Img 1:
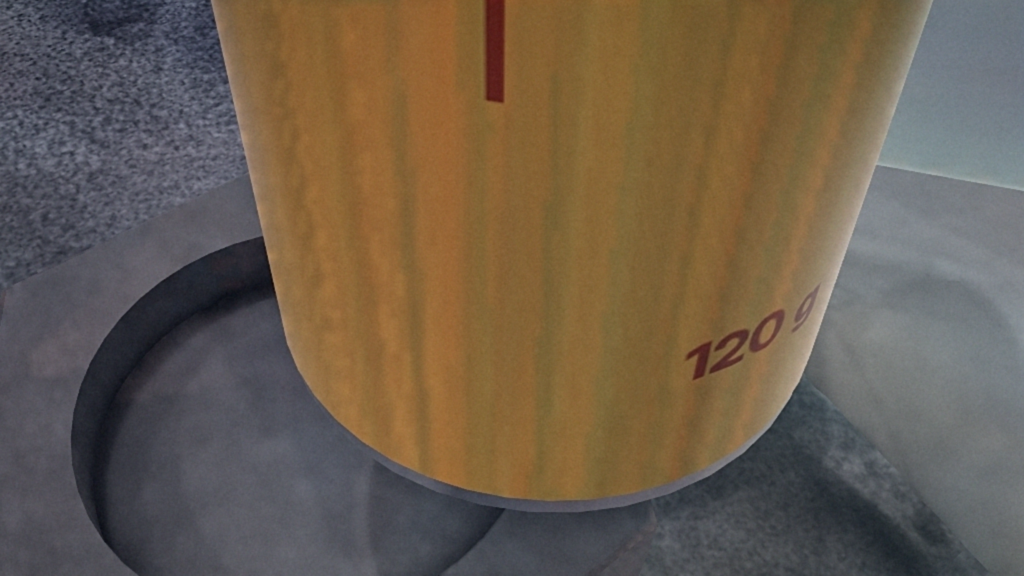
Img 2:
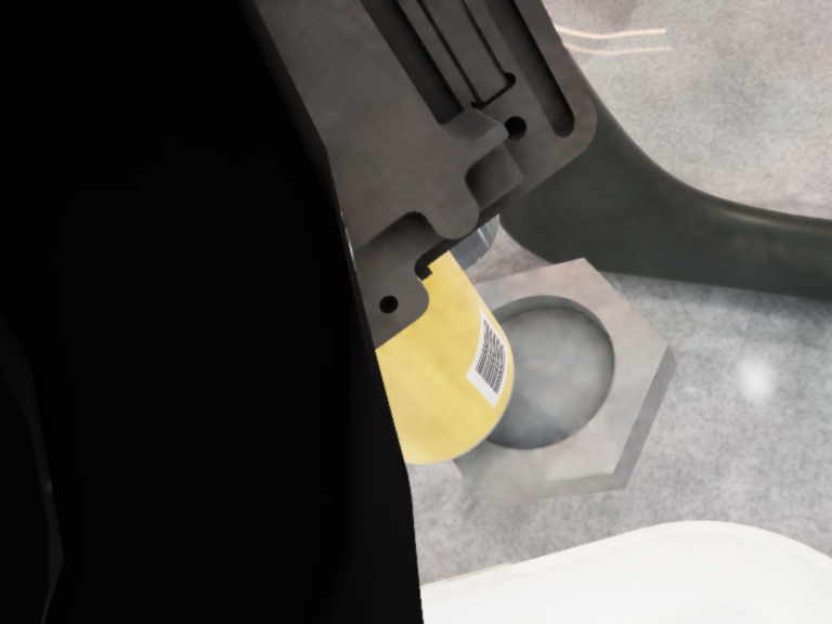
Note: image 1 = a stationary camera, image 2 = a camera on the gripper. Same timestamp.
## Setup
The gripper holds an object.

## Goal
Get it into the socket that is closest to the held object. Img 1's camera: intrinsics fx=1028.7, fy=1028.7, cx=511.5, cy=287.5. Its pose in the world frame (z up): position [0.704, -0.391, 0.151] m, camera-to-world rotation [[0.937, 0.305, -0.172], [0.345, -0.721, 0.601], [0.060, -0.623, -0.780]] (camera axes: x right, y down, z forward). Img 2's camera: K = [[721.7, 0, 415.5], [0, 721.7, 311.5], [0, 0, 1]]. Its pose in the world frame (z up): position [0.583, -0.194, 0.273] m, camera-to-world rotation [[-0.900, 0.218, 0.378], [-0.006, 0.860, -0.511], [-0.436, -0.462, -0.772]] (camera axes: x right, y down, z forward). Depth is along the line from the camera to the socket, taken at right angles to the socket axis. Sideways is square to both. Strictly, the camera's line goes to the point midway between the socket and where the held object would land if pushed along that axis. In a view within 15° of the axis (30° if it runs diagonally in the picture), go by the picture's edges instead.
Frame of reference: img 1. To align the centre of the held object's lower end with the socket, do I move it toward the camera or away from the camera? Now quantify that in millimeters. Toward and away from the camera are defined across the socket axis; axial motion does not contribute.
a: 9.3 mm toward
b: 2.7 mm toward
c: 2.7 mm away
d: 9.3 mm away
c
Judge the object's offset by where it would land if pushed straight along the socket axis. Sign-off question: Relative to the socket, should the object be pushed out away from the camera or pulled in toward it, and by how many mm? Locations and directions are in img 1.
Out away from the camera, 2.7 mm
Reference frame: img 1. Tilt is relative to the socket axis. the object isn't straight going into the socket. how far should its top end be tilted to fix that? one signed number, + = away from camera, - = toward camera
-5.2°
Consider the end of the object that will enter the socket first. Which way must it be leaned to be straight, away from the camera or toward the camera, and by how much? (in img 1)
Away from the camera, 5.2°
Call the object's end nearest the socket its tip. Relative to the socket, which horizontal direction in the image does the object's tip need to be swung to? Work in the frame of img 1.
Left
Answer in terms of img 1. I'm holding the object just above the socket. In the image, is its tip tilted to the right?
Yes
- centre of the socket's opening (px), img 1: [309, 398]
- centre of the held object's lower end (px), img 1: [546, 287]
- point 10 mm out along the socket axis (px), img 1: [303, 360]
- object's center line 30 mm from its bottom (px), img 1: [557, 91]
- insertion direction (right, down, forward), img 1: [-0.06, 0.62, 0.78]
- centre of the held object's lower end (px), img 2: [430, 379]
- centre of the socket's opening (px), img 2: [530, 368]
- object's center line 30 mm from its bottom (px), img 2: [399, 349]
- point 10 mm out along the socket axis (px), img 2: [521, 358]
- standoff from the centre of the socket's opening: 28.6 mm
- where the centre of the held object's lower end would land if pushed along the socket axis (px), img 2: [459, 406]
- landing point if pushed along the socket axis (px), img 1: [530, 408]
